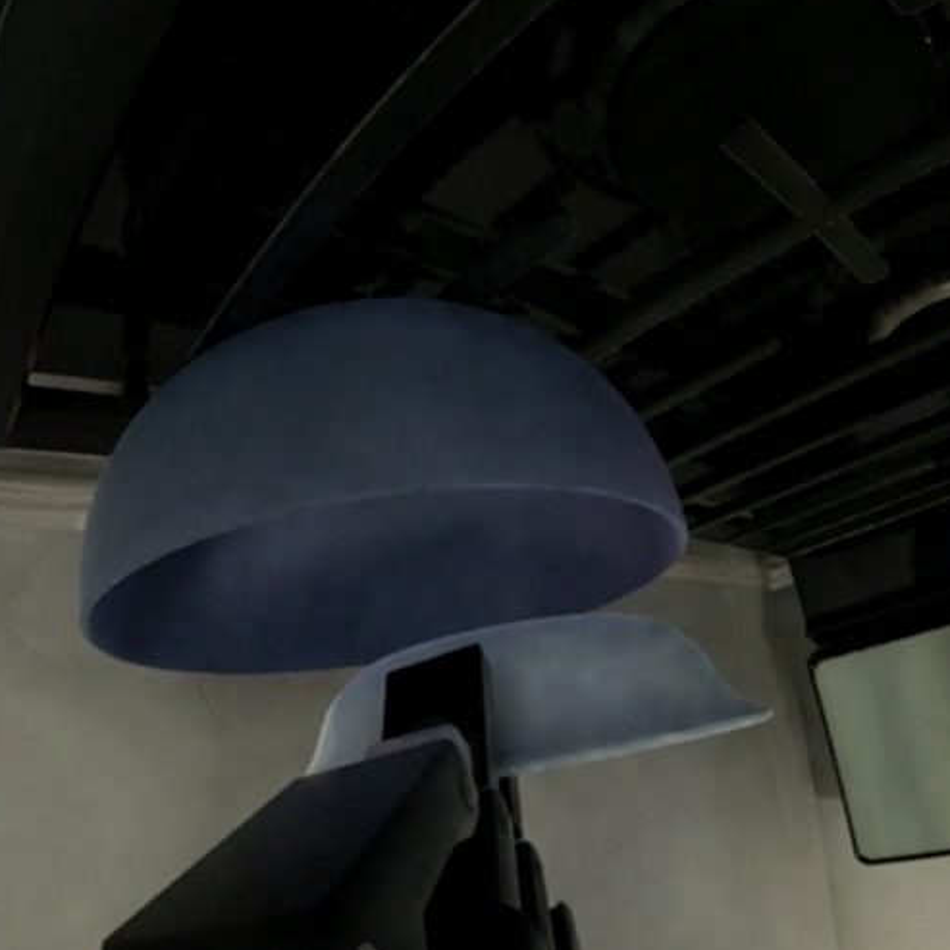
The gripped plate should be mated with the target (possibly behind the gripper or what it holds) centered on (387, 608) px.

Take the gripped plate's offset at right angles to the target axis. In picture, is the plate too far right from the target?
Yes

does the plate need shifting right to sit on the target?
no

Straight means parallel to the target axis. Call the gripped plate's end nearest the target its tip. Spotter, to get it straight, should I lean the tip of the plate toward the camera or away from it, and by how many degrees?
Away from the camera, 2°

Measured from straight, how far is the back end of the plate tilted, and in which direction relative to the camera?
2°, away from the camera

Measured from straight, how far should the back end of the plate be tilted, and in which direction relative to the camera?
2°, toward the camera

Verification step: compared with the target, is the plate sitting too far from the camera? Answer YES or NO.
YES
